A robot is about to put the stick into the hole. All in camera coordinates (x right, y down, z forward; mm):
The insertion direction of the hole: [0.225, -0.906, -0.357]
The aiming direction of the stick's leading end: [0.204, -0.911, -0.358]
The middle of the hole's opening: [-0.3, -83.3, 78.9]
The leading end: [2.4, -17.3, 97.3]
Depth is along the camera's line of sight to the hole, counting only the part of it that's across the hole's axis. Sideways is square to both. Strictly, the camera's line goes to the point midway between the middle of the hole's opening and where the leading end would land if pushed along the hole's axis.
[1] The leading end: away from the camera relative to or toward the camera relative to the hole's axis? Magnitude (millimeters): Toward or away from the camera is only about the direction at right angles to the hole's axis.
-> 7.5 mm toward
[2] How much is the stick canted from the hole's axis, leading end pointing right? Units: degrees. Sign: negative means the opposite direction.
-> -1
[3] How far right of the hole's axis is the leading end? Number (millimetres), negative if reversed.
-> 17.8
